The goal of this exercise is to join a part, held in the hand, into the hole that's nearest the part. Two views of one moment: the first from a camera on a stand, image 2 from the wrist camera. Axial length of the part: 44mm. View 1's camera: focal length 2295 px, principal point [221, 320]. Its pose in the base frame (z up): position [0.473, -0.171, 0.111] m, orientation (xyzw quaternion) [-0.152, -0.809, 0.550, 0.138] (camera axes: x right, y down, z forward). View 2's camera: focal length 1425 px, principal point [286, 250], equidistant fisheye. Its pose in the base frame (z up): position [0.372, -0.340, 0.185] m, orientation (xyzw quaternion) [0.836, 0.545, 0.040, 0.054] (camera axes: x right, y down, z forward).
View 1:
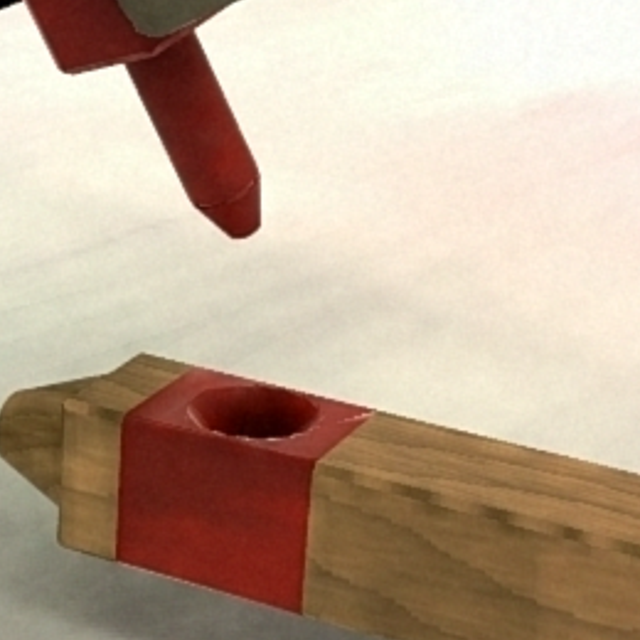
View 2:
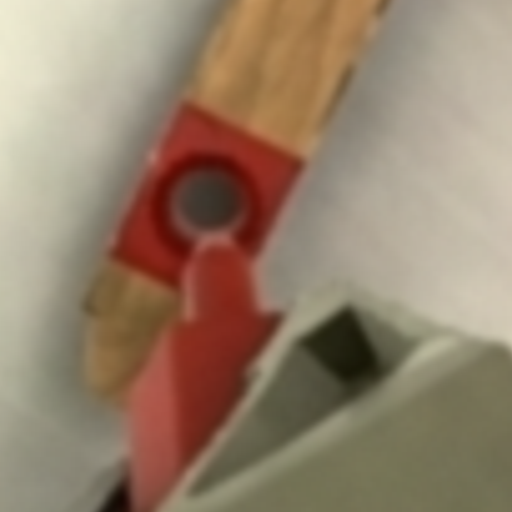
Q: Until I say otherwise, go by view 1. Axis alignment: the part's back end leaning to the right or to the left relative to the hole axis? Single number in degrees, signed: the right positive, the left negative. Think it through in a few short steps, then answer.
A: Leading end at [246, 232]
20 mm back along its center line: [157, 44]
If it were straight, that would be at [260, 19]
The difference has a component of 100.1 px to the left
At about 11.25 px/mm, that's 100.1 / 11.25 = 8.9 mm
Its back end leans asin(8.9 / 20) = 26° that way, so its leading end points to the right
So: -26
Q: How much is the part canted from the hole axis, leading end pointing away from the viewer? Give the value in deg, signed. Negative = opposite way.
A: 8
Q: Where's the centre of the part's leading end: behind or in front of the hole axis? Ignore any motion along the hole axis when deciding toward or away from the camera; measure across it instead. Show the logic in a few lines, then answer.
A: Leading end at [246, 232], hole at [253, 411]
Gap along the axis ≈ 18.8 mm
Pushed straight in, it lands at [234, 418]
Its miss has a component of 8.3 px toward the viewer
Scale that way ≈ 4.12 px/mm
Offset = 8.3 / 4.12 = 2.0 mm
So: In front
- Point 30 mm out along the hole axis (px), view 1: [273, 109]
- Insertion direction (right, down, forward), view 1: [-0.06, 0.93, 0.36]
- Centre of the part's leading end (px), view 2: [216, 245]
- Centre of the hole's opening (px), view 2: [205, 208]
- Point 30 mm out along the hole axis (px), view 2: [189, 242]
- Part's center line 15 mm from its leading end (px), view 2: [227, 337]
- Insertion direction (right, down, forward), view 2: [-0.01, -0.13, 0.99]
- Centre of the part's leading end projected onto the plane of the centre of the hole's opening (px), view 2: [222, 224]
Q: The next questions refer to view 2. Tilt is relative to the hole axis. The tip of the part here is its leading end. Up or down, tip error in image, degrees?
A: Up 27°
